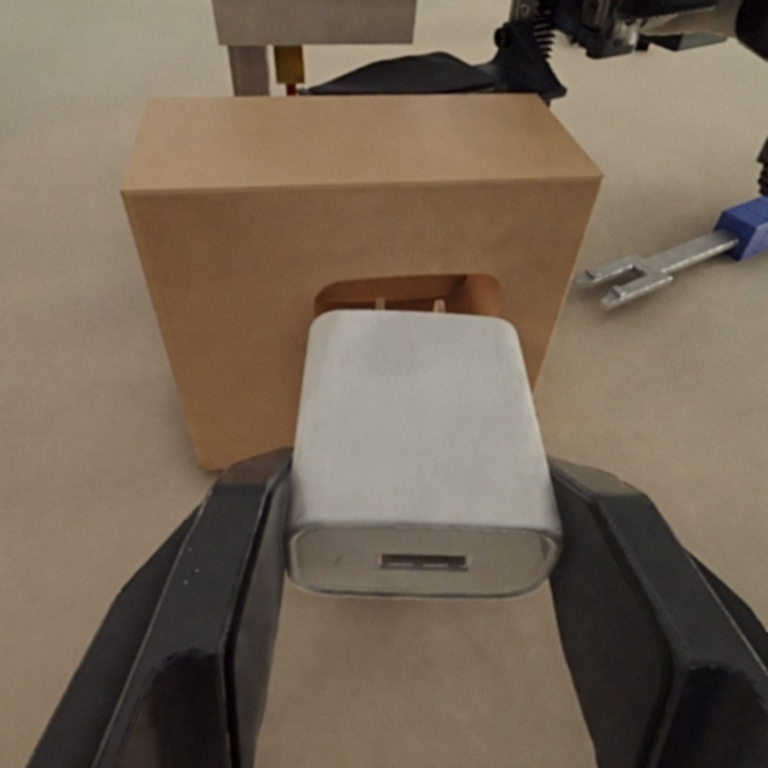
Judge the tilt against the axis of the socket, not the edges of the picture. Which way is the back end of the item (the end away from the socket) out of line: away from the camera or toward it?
Toward it

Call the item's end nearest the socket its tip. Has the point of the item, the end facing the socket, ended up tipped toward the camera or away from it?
Away from it

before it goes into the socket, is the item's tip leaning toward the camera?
no

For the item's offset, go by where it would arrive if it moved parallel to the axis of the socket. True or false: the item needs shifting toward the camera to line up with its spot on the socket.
False

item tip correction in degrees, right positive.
-8

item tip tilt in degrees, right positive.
8
